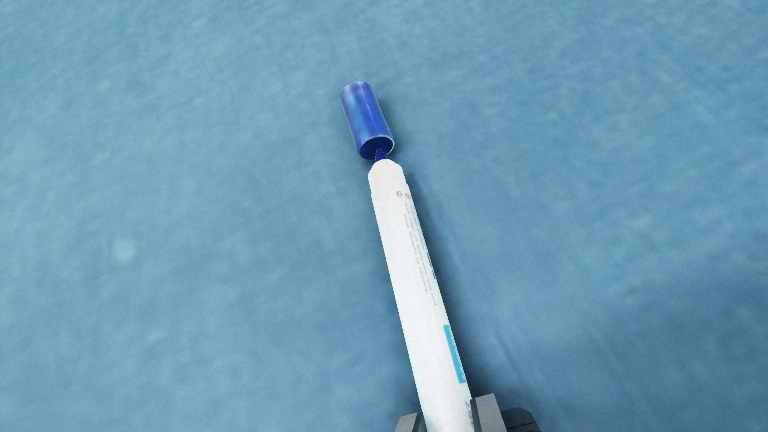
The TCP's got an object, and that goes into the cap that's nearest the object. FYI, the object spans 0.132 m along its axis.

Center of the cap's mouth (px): (376, 148)
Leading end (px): (378, 149)
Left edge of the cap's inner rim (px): (359, 154)
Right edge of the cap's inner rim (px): (392, 142)
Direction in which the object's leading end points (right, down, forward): [-0.21, -0.85, 0.49]
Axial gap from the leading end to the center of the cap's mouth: 1 mm
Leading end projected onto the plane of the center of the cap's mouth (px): (378, 148)
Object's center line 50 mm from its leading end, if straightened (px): (421, 265)
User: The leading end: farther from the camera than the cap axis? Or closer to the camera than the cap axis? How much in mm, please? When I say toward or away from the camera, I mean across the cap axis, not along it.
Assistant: 0 mm
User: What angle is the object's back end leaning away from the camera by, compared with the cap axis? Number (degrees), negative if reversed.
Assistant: -3
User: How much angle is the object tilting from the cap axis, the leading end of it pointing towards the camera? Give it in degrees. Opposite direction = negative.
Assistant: -3
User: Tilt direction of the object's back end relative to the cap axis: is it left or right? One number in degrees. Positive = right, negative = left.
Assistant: -4
